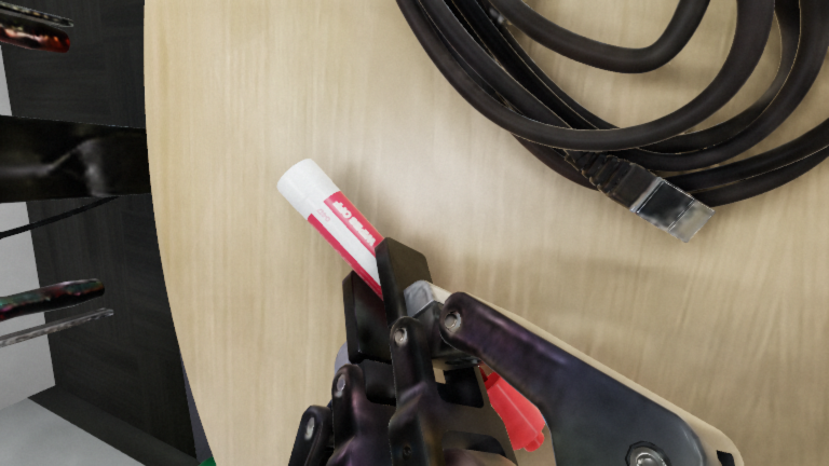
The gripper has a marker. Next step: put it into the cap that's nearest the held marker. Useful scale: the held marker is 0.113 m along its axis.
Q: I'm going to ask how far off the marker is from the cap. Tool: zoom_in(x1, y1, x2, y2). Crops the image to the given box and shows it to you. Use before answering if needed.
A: zoom_in(440, 320, 550, 430)
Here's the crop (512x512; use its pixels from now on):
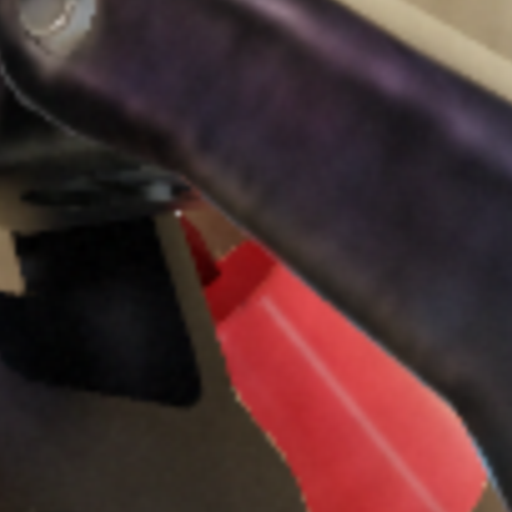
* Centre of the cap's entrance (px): (220, 292)
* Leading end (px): (209, 277)
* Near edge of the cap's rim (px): (235, 311)
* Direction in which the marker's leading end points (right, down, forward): [0.68, 0.73, 0.02]
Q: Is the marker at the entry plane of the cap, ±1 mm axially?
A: Yes
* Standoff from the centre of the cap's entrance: 0.9 mm
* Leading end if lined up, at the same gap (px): (213, 284)
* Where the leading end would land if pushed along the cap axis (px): (216, 285)
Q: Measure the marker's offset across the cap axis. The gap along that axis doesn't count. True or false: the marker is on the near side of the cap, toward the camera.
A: False
